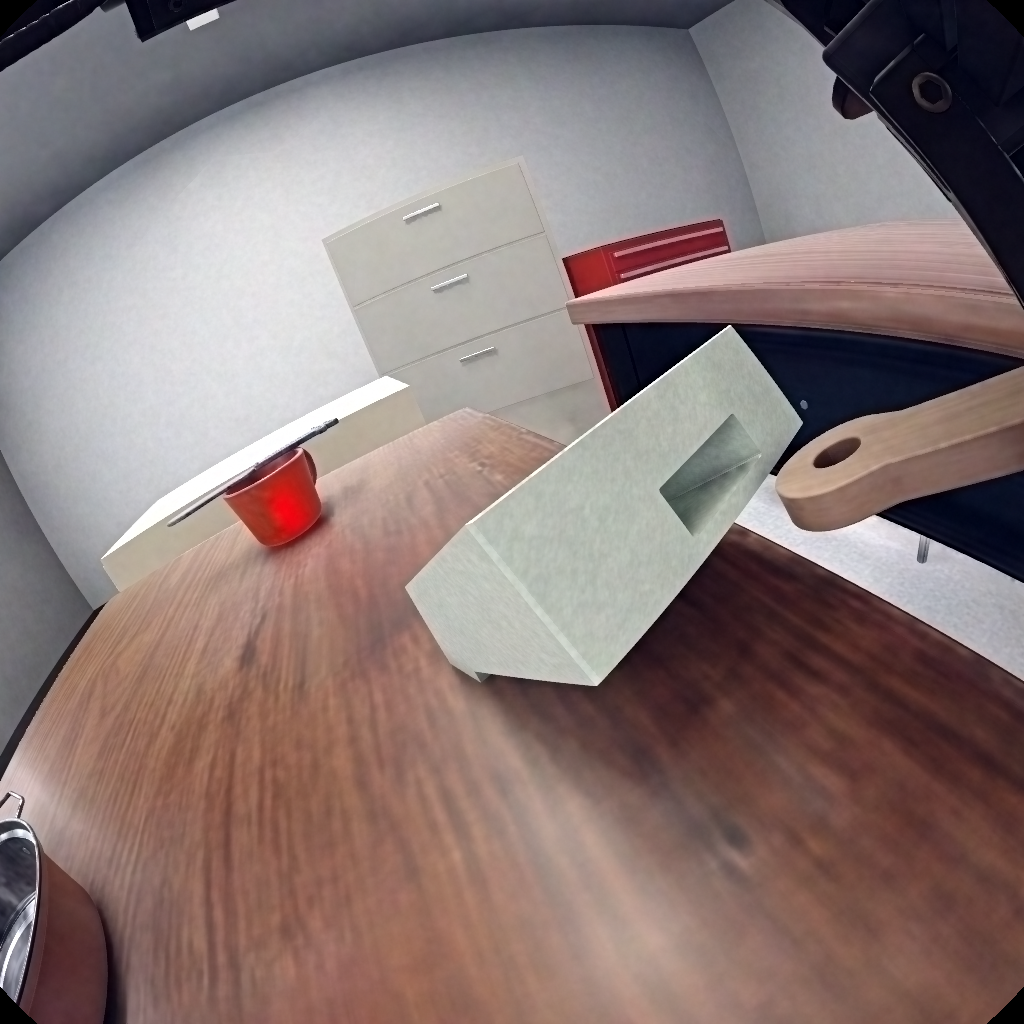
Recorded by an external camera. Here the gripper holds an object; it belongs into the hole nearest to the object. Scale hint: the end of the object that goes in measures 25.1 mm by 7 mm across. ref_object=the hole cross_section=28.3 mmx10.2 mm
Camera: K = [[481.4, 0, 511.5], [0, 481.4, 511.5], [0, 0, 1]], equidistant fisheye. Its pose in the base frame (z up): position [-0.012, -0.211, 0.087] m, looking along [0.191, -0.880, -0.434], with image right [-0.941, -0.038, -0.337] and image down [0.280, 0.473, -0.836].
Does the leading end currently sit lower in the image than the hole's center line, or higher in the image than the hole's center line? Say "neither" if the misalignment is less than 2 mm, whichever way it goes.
Lower
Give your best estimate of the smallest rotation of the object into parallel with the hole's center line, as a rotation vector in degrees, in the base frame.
[5, 4, 0]
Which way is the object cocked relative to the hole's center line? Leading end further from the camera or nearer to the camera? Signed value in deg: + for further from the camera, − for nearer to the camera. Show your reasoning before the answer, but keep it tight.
If it were straight, the object would be seen about 56° from end-on
It's seen about 58° from end-on
Its tail end leans 58 - 56 = 2° further from the camera, so its leading end points nearer to the camera
Answer: -2
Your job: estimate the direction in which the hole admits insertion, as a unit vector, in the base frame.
[0.56, -0.65, -0.51]
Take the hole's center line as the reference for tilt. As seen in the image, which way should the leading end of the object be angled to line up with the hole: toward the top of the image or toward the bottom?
bottom
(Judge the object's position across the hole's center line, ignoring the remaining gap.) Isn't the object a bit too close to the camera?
No
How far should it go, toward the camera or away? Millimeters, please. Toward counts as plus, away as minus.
+10.5 mm
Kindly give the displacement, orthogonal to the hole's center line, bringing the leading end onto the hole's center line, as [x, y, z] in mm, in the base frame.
[9.6, 1.2, 9.0]
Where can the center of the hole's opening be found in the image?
[716, 469]
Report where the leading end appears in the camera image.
[787, 486]
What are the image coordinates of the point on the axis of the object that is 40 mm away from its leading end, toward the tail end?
[992, 424]
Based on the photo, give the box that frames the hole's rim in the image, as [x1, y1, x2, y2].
[657, 412, 762, 539]
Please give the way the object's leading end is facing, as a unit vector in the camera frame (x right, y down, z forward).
[-0.40, 0.18, 0.90]
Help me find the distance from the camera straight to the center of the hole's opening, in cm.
8.8 cm
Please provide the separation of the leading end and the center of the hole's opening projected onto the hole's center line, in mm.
5.6 mm
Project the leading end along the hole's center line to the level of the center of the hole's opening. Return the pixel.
[766, 495]
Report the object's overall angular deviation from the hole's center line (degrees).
7°
